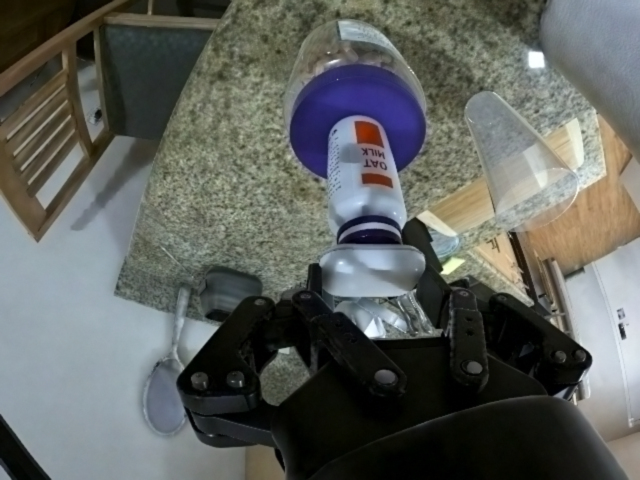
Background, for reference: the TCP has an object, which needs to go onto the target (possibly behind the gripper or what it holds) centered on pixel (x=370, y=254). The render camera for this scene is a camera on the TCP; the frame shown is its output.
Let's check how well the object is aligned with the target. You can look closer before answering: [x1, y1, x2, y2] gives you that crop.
[310, 180, 450, 320]
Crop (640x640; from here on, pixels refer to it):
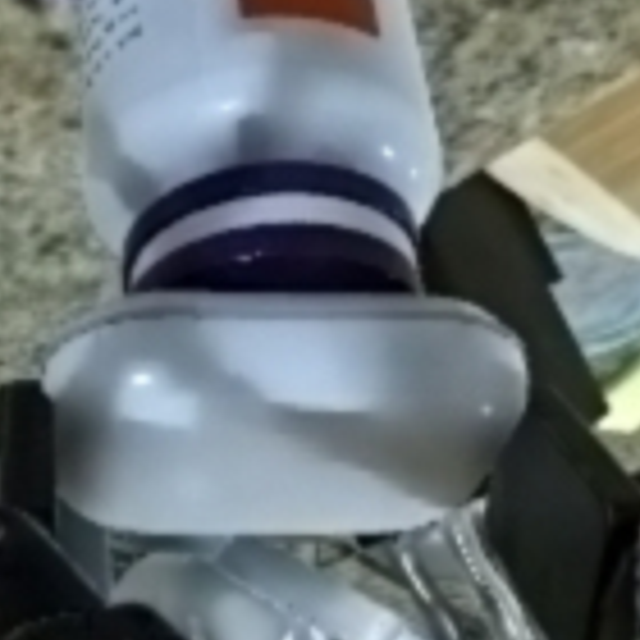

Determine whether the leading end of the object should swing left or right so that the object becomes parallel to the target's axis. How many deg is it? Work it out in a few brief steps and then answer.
Leading end at (274, 357)
10 mm back along its center line: (279, 427)
If it were straight, that would be at (281, 427)
The difference has a component of 1.4 px left
At about 7.99 px/mm, that's 1.4 / 7.99 = 0.2 mm
Its rear end leans asin(0.2 / 10) = 1° that way, so its leading end points right
Answer: left, 1°

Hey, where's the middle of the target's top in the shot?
(277, 339)

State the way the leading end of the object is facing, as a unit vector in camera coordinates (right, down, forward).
[0.02, -0.83, 0.55]

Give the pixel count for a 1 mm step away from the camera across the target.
3.9

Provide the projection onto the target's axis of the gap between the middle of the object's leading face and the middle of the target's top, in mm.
1.3 mm

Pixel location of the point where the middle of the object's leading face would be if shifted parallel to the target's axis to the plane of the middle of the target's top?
(273, 349)

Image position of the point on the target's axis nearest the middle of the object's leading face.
(277, 348)
